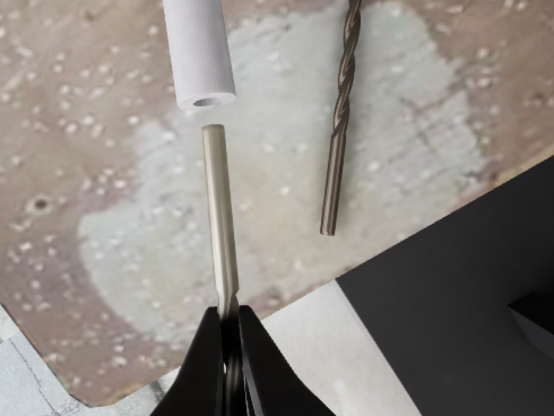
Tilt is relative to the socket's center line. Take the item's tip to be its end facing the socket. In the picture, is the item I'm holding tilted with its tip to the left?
No
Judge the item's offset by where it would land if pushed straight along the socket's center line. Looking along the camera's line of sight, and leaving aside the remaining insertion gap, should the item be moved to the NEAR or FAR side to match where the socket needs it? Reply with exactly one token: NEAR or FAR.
NEAR
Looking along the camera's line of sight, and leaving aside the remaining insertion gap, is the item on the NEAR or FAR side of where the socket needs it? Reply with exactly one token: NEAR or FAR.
FAR
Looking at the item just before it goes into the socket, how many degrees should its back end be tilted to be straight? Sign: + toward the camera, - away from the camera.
-2.5°
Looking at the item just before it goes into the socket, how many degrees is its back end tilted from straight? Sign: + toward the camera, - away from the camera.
+2.5°
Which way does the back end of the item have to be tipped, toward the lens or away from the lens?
Away from the lens
